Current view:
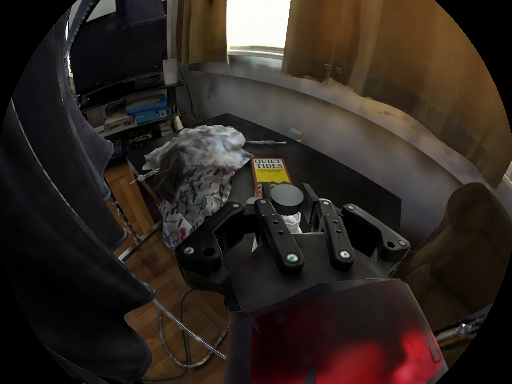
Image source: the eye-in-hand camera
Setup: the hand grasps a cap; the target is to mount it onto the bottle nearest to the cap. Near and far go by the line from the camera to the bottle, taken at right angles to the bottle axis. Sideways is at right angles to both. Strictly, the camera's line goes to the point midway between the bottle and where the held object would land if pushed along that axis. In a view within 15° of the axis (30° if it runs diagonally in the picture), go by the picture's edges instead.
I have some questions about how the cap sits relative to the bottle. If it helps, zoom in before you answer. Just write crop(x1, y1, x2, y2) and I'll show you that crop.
crop(220, 150, 320, 250)
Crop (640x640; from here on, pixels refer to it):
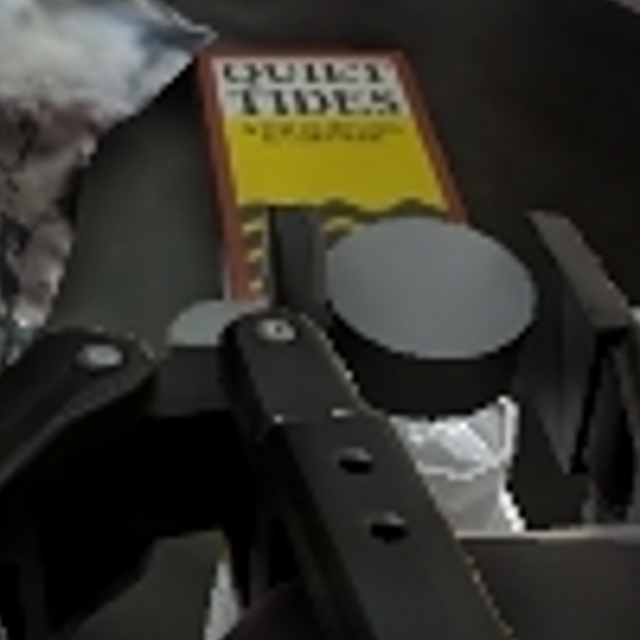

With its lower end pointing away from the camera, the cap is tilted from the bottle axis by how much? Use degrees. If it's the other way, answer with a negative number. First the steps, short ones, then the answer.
Lower end at [418, 346]
10 mm back along its center line: [427, 294]
If it were straight, that would be at [432, 298]
The difference has a component of 2.4 px further from the camera
At about 4.94 px/mm, that's 2.4 / 4.94 = 0.5 mm
Its back end leans asin(0.5 / 10) = 3° that way, so its lower end points nearer to the camera
So: -3

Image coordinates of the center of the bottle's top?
[443, 416]

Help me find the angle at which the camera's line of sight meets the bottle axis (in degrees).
41°

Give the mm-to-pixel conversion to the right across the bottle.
6.5

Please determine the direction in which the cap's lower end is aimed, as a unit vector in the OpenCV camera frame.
[-0.03, 0.77, 0.64]

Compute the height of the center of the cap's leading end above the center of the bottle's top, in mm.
13.9 mm
